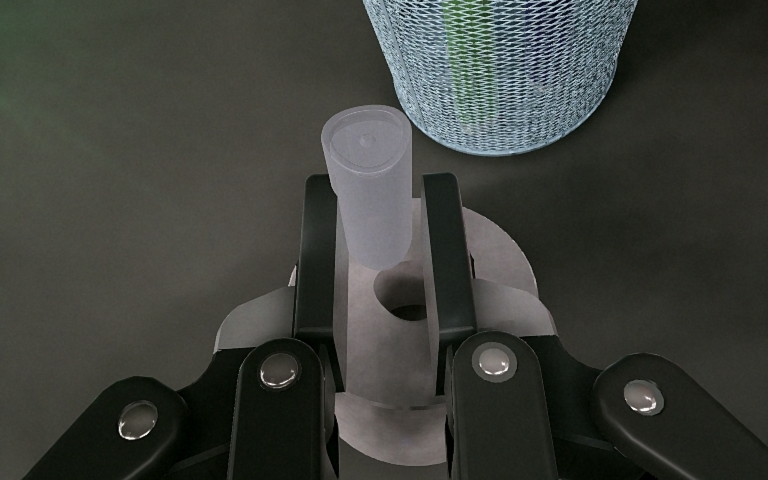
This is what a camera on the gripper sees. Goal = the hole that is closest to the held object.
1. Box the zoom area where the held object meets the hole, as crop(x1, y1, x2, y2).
crop(210, 70, 530, 390)
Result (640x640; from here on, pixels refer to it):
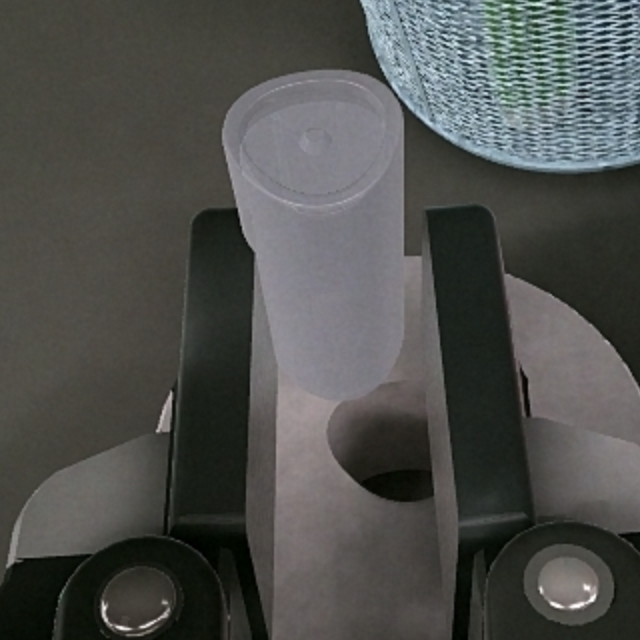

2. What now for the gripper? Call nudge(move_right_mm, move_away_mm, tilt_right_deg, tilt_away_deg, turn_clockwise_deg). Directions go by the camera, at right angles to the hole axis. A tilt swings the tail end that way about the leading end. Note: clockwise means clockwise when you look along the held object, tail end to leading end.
nudge(6.6, -2.6, 0, 9, 0)
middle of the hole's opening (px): (401, 436)
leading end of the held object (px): (337, 338)
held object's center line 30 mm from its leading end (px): (318, 164)
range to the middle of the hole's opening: 13.5 cm
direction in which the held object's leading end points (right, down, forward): [0.05, 0.51, 0.86]
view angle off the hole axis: 34°

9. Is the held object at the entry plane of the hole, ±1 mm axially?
no
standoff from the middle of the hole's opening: 16.2 mm
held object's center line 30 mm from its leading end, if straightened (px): (315, 128)
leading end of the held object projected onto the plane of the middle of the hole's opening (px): (346, 422)
